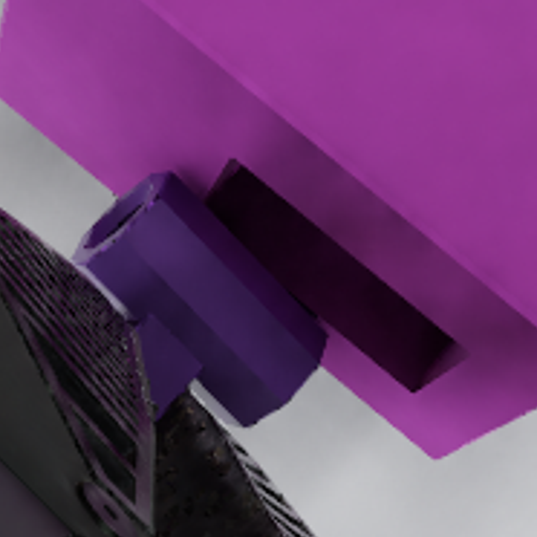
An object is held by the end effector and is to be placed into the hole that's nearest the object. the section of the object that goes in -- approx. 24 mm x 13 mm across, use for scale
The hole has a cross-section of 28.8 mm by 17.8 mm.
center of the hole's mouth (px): [326, 280]
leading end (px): [241, 254]
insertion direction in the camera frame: [0.63, -0.72, 0.30]
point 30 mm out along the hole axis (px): [133, 514]
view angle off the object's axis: 75 degrees
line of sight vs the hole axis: 68 degrees
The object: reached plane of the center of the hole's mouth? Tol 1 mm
yes
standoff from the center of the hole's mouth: 0.8 mm
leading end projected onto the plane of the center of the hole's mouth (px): [246, 248]
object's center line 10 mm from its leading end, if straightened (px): [180, 325]
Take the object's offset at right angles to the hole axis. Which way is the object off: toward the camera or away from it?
Away from the camera, 7.3 mm.
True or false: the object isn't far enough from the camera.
False
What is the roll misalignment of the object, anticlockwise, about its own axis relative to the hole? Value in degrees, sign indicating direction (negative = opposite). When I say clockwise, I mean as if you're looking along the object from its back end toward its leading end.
-18
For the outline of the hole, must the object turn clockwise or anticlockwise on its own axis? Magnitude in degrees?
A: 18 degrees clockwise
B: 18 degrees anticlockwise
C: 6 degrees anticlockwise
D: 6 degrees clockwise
B
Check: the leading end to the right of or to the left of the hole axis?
left
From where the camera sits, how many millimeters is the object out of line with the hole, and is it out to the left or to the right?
8.1 mm, to the left
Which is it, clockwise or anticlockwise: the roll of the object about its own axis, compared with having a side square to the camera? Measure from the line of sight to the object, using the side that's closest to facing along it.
clockwise
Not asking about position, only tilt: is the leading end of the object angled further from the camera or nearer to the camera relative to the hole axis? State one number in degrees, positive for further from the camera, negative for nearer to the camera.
-5
